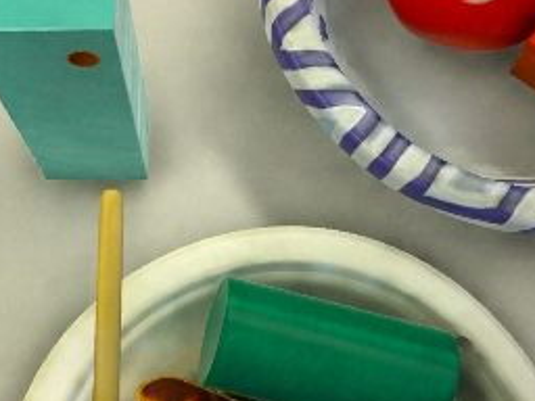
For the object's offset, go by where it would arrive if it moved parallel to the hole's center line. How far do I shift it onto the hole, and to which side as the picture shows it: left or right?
7.0 mm to the left
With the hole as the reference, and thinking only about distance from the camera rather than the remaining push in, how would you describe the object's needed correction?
Further from the camera
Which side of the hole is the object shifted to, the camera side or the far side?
The camera side, 2.5 mm.
